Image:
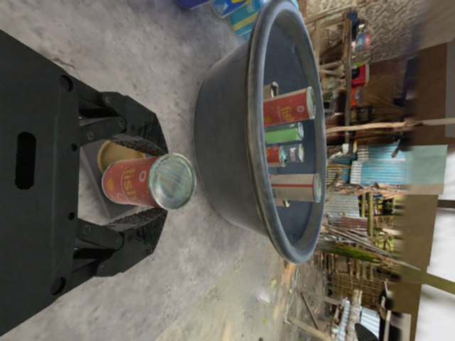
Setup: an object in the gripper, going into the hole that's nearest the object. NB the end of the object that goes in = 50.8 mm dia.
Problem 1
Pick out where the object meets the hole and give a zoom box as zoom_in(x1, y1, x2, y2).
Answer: zoom_in(80, 140, 210, 270)
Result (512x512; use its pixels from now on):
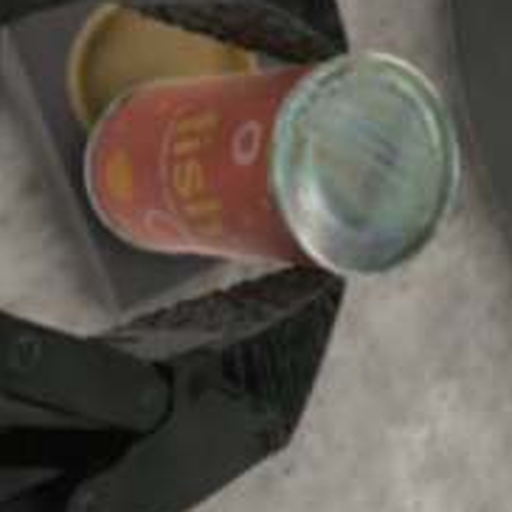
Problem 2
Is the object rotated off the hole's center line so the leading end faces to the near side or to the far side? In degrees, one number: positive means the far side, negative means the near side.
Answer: 1
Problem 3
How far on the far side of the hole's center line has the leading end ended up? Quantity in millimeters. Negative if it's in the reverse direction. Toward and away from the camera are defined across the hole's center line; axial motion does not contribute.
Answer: -4.0
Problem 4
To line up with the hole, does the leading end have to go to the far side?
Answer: yes
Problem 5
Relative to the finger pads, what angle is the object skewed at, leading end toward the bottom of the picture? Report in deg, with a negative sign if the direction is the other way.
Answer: 0
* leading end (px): [180, 164]
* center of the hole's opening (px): [173, 81]
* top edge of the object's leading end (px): [174, 78]
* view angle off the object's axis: 27°
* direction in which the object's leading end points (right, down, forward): [-0.81, 0.04, 0.58]
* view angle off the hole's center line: 27°
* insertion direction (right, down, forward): [-0.82, 0.03, 0.57]
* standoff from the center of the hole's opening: 8.3 mm
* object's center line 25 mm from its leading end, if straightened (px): [227, 165]
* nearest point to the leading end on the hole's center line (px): [188, 79]
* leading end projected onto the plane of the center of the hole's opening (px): [165, 164]
